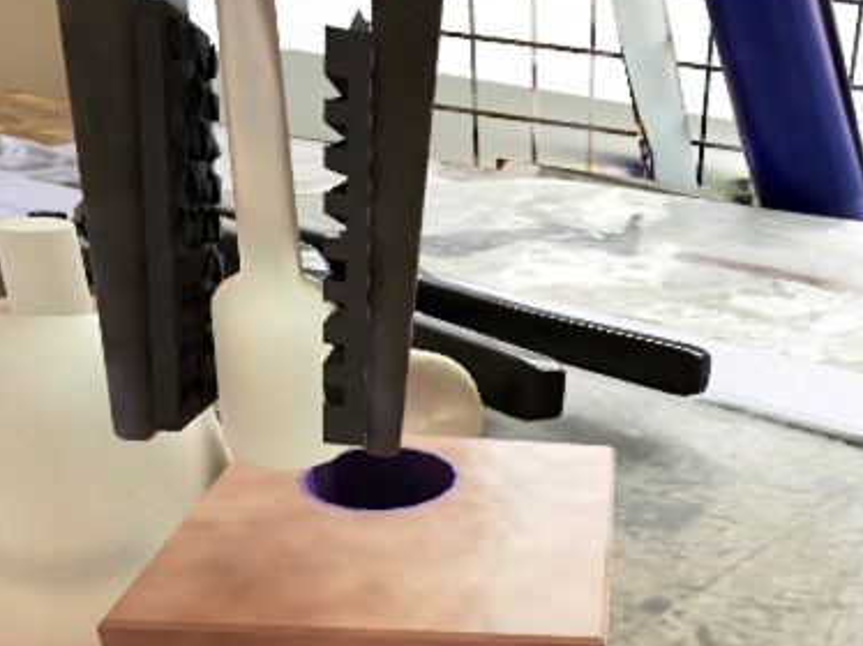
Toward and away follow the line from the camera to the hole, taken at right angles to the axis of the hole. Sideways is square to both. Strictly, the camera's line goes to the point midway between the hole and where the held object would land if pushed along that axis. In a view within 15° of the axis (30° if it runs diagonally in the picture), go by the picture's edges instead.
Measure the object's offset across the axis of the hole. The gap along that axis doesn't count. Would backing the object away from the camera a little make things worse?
No

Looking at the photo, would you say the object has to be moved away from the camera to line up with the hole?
Yes

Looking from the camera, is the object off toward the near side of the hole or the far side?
Near side

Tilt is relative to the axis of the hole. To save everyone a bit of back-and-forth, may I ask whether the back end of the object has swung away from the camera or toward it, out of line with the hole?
Toward

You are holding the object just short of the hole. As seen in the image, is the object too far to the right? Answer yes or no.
No

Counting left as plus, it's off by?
10.3 mm

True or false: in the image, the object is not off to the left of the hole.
False

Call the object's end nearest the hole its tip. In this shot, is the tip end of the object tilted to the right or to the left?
It's tilted to the left.

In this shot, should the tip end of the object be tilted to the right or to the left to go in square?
It should be tilted to the right.
